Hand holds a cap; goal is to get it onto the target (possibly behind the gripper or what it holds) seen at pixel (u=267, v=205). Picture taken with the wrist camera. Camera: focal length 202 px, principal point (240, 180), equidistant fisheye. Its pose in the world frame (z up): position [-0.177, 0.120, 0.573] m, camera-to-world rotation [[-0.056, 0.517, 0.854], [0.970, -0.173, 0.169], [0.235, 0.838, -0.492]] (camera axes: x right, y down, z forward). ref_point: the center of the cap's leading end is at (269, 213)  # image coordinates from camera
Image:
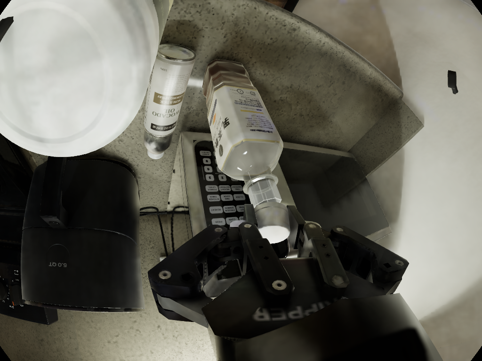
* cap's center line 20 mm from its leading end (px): (271, 233)
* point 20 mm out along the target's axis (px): (274, 226)
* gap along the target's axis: 7.6 mm
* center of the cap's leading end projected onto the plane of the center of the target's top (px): (267, 205)
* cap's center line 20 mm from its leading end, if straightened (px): (276, 235)
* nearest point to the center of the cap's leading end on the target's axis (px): (269, 213)
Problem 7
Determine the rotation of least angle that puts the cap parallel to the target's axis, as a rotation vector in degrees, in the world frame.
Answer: [-15, 15, 0]
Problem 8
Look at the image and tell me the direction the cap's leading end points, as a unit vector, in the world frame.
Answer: [0.26, 0.25, -0.93]
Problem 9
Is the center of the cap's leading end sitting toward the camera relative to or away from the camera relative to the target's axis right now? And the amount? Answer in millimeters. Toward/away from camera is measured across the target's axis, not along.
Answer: Can't tell exactly from this view: probably between 5.0 mm toward and 6.0 mm away. I'd look again from closer, or from another side.
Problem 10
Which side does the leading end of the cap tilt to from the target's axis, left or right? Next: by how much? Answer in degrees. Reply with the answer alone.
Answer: right, 9°
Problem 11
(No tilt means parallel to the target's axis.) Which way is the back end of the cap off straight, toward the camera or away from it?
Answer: Toward the camera, by 19°.
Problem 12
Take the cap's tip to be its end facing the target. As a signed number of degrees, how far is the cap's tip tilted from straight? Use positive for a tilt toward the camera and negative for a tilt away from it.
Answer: -19°
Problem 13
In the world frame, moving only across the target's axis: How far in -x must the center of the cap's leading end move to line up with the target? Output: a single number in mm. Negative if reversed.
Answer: 0.5
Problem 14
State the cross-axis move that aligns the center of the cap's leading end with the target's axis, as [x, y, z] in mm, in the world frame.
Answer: [-0.5, 0.2, 0.0]
